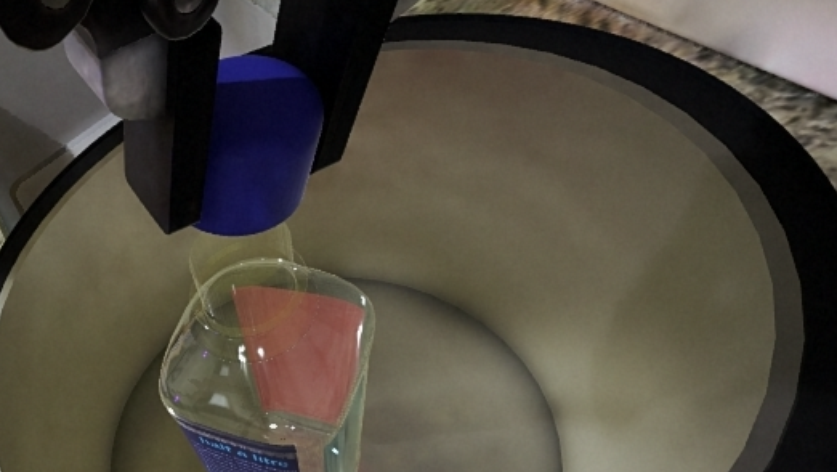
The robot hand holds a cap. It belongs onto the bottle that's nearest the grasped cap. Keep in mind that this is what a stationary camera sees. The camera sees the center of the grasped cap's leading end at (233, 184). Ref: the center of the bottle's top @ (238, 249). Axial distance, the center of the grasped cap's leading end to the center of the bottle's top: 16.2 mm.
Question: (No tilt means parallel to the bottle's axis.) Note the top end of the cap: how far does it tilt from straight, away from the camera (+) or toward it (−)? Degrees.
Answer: -3°
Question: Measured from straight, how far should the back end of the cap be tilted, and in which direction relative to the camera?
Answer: 3°, away from the camera
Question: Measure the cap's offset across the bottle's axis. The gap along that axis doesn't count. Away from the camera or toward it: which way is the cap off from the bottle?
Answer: away
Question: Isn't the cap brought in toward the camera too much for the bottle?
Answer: No
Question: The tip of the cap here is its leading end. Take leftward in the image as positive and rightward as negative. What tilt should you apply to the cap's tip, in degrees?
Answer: -16°
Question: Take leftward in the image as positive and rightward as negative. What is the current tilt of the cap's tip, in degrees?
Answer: 16°
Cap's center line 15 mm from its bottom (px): (243, 121)
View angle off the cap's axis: 49°
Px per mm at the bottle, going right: 4.2
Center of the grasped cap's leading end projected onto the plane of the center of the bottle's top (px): (244, 236)
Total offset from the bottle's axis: 4 mm
